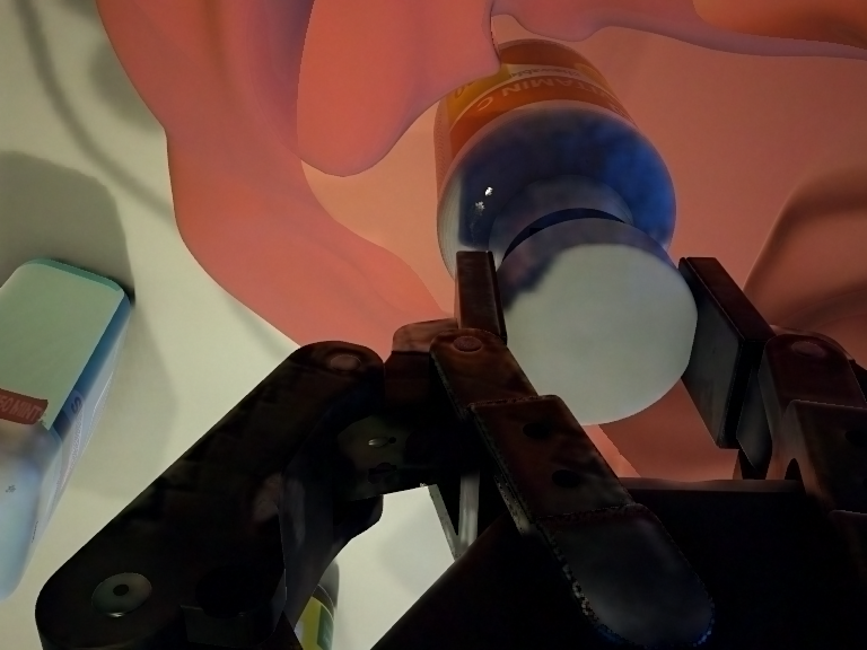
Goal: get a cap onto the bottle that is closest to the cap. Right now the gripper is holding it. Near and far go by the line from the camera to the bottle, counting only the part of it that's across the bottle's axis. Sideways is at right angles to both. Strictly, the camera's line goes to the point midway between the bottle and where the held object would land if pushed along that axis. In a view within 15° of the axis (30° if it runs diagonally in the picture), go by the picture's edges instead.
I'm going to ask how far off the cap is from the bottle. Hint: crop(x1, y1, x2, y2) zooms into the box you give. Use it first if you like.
crop(420, 150, 710, 440)
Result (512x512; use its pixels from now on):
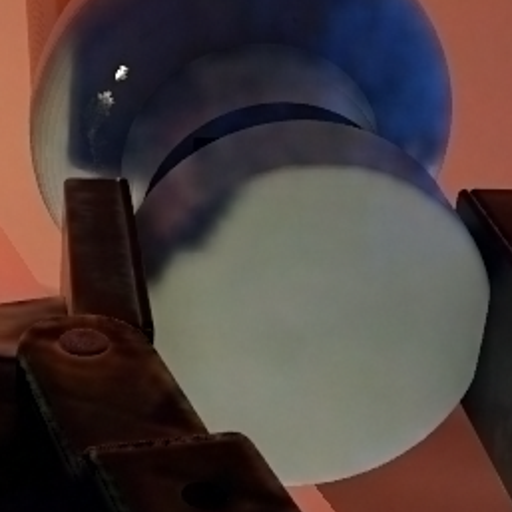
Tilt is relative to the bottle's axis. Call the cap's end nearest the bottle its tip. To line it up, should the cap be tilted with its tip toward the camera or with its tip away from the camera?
Tilt it 4.3° with its tip toward the camera.
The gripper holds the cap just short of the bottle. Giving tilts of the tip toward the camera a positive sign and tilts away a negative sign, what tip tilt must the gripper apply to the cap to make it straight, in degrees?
+4.3°
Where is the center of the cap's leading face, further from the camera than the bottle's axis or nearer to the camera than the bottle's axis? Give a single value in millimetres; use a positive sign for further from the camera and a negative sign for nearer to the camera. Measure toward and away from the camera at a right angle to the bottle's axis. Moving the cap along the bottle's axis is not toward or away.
2
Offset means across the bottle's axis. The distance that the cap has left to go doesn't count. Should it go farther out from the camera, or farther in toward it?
Farther in toward the camera, 2 mm.
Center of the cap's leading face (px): [287, 283]
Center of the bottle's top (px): [269, 221]
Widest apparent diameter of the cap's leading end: 352 px
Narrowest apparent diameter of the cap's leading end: 302 px
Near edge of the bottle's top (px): [231, 110]
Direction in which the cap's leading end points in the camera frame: [-0.01, -0.47, 0.88]
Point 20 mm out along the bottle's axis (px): [301, 311]
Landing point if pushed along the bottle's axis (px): [271, 236]
